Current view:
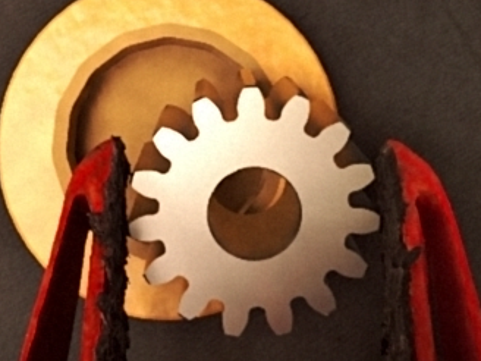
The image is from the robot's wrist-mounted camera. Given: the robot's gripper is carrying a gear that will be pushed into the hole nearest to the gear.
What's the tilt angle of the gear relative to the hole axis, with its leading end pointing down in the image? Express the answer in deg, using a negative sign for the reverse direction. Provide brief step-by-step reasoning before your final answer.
Leading end at [247, 176]
20 mm back along its center line: [252, 204]
If it were straight, that would be at [254, 178]
The difference has a component of 26.8 px down in the image
At about 5.97 px/mm, that's 26.8 / 5.97 = 4.5 mm
Its top leans asin(4.5 / 20) = 13° that way, so its leading end points up in the image
Answer: -13
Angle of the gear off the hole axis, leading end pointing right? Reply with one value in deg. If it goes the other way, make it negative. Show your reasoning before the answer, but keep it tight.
Leading end at [247, 176]
20 mm back along its center line: [252, 204]
If it were straight, that would be at [254, 178]
The difference has a component of 2.4 px left
At about 5.82 px/mm, that's 2.4 / 5.82 = 0.4 mm
Its top leans asin(0.4 / 20) = 1° that way, so its leading end points right
Answer: 1
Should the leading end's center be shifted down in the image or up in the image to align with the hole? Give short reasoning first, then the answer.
Leading end at [247, 176], hole at [170, 139]
Gap along the axis ≈ 10.1 mm
Pushed straight in, it lands at [243, 175]
Its miss has a component of 36.1 px down in the image
Scale that way ≈ 4.84 px/mm
Offset = 36.1 / 4.84 = 7.5 mm
Answer: up
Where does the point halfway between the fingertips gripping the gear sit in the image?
[253, 157]
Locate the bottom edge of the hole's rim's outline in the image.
[169, 247]
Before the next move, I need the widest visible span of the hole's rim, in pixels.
209 px
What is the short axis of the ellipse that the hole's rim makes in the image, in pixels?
205 px
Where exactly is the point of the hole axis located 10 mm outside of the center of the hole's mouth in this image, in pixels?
[168, 137]
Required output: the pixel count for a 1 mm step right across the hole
4.8
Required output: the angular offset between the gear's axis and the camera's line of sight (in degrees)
14°
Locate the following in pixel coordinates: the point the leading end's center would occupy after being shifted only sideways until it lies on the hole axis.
[168, 137]
